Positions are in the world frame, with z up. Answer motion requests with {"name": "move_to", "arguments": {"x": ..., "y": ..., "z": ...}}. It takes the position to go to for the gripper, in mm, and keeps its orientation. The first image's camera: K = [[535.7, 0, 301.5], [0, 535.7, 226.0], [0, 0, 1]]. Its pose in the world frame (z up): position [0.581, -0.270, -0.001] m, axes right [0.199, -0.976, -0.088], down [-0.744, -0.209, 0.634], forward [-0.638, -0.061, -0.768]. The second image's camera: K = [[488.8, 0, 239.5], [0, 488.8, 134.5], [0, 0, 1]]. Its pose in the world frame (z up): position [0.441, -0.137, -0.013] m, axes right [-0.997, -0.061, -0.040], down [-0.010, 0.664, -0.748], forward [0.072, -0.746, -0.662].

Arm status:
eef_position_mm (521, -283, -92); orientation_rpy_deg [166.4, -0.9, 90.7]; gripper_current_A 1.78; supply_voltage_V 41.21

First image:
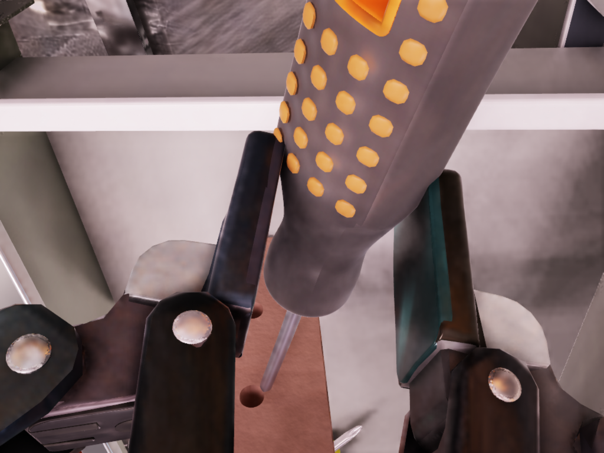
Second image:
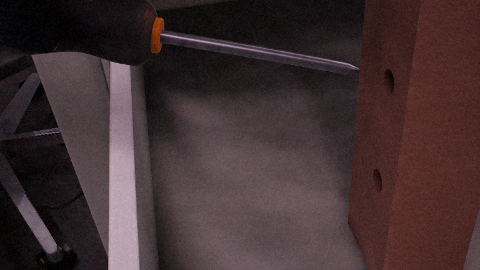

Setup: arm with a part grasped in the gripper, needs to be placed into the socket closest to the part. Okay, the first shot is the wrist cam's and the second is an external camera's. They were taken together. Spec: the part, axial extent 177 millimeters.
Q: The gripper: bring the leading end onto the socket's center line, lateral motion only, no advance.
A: {"name": "move_to", "arguments": {"x": 520, "y": -278, "z": -95}}
